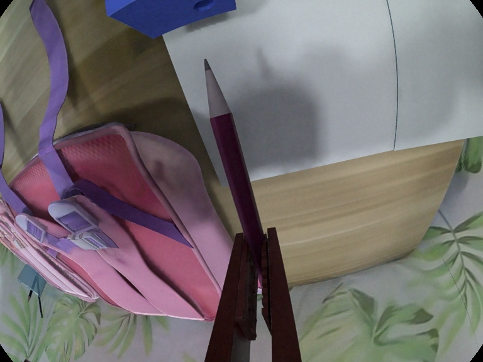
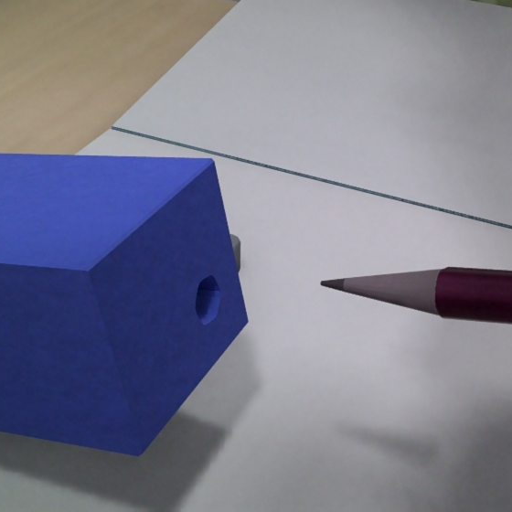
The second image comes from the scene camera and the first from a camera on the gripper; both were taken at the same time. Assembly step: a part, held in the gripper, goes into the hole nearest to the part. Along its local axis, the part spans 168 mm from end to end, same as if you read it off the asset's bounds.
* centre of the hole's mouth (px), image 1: (204, 5)
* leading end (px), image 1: (205, 59)
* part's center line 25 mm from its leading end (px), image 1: (223, 126)
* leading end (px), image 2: (321, 283)
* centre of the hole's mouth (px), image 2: (208, 299)
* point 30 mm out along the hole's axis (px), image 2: (357, 314)
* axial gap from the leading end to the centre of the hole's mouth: 26.2 mm
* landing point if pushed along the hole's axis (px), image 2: (187, 272)
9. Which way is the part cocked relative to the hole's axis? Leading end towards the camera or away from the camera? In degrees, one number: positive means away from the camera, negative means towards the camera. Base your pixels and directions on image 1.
+1
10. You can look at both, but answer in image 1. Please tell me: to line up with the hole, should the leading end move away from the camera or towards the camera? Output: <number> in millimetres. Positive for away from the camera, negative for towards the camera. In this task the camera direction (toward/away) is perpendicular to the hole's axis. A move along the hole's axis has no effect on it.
+7.9
